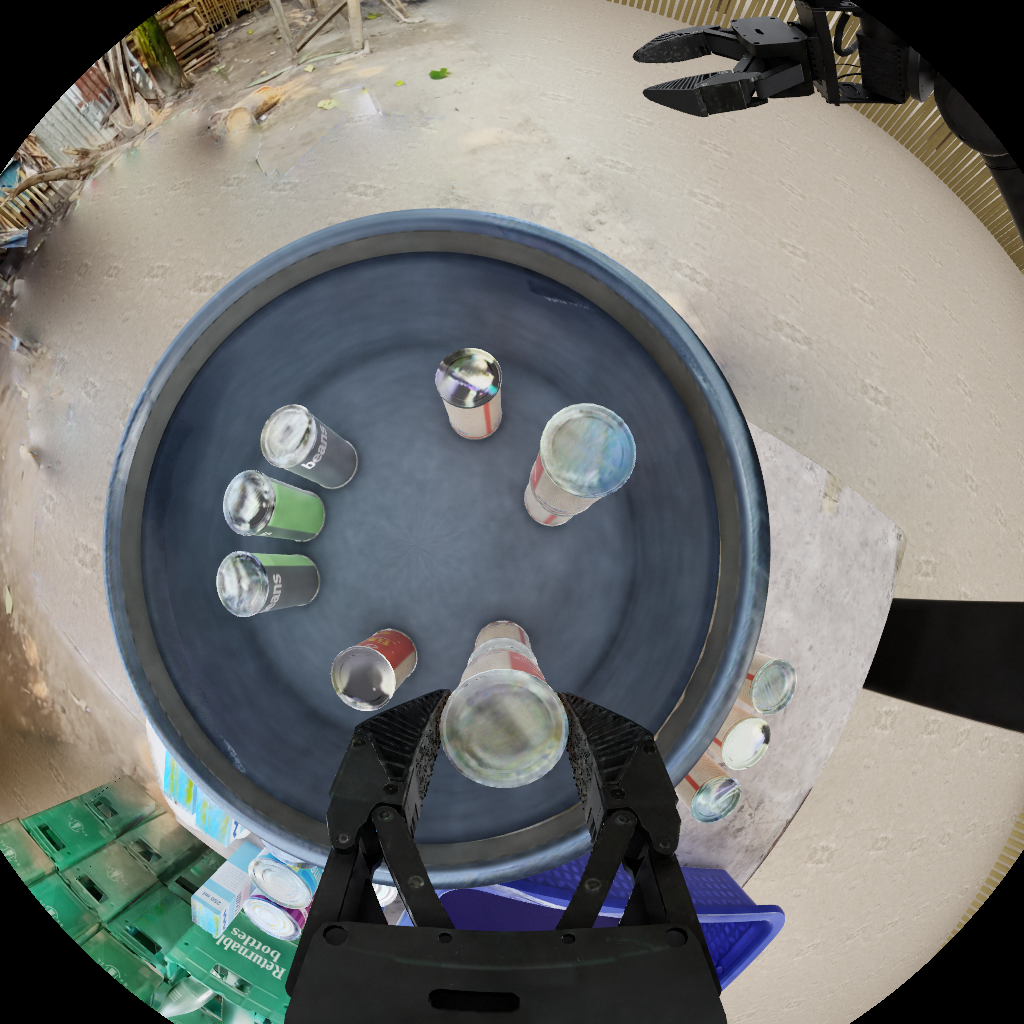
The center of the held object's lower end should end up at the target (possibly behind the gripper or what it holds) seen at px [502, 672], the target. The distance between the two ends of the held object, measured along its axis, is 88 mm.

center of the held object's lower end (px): (502, 689)
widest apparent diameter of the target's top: 72 px
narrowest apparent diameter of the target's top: 67 px
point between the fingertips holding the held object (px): (503, 694)
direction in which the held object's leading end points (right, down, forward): [-0.03, 0.22, 0.97]
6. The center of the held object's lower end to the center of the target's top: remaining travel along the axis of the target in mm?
Hard to tell from this far: about 33 to 64 mm. A closer look would settle it.
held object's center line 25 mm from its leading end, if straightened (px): (502, 703)
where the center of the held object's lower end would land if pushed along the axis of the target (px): (503, 668)
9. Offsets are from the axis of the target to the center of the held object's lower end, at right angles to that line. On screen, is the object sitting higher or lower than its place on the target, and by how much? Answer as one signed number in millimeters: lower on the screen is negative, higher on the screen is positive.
+2.4 mm
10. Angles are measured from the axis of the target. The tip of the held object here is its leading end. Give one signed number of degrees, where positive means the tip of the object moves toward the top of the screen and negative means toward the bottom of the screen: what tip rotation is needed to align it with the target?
6
